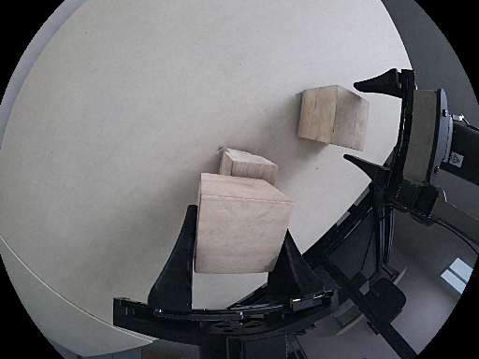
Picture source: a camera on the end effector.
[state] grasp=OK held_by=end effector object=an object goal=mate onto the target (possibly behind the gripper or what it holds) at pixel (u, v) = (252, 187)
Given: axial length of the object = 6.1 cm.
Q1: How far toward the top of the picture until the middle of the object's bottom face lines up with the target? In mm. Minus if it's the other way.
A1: 14.3
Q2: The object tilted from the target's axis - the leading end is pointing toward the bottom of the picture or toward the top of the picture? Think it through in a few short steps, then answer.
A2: Leading end at (228, 206)
50 mm back along its center line: (239, 233)
If it were straight, that would be at (242, 238)
The difference has a component of 5.2 px toward the top of the picture
At about 1.09 px/mm, that's 5.2 / 1.09 = 4.8 mm
Its tail end leans asin(4.8 / 50) = 6° that way, so its leading end points toward the bottom of the picture
Answer: down
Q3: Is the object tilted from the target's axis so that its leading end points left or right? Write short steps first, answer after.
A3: Leading end at (228, 206)
50 mm back along its center line: (239, 233)
If it were straight, that would be at (242, 238)
The difference has a component of 3.1 px left
At about 1.38 px/mm, that's 3.1 / 1.38 = 2.2 mm
Its tail end leans asin(2.2 / 50) = 3° that way, so its leading end points right
Answer: right
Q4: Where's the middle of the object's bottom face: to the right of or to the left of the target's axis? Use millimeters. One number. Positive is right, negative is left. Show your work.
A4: Leading end at (228, 206), target at (252, 187)
Gap along the axis ≈ 6.8 mm
Pushed straight on, it lands at (227, 203)
Its miss has a component of 25.7 px left
Scale that way ≈ 0.98 px/mm
Offset = 25.7 / 0.98 = 26.2 mm
Answer: -26.2
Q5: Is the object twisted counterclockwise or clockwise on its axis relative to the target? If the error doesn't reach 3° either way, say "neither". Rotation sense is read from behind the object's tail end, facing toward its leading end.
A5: neither
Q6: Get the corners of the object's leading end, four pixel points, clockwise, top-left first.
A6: (200, 171), (264, 179), (252, 234), (194, 231)
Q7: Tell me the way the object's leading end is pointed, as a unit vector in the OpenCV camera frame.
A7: [-0.21, -0.24, 0.95]
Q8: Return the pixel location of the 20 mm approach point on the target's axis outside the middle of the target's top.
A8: (260, 195)
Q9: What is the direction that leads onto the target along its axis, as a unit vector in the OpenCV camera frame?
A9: [-0.26, -0.32, 0.91]
